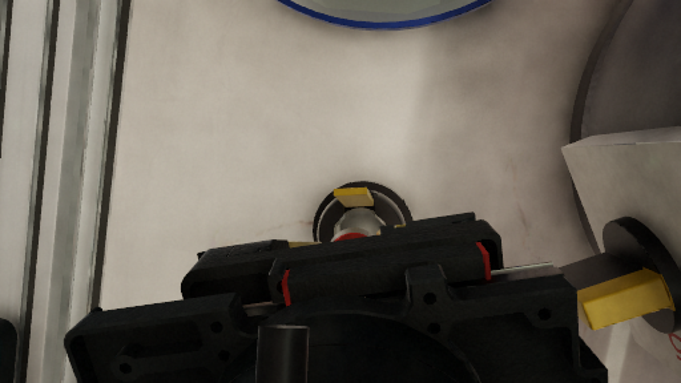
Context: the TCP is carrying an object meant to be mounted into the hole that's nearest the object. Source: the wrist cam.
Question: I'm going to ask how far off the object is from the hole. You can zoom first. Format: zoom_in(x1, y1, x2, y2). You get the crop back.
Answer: zoom_in(280, 170, 420, 310)
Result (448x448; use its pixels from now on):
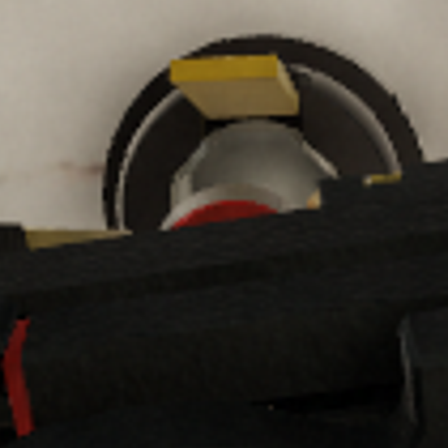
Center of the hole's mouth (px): (257, 224)
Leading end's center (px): (236, 263)
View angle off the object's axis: 21 deg
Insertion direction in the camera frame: [0.14, -0.08, 0.99]
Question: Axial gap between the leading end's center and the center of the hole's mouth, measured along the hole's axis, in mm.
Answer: Hard to tell when looking along the axis: roughly 18 to 41 mm. A look from the side would settle it.
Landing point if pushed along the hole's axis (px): (257, 223)
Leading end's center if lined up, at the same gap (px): (236, 264)
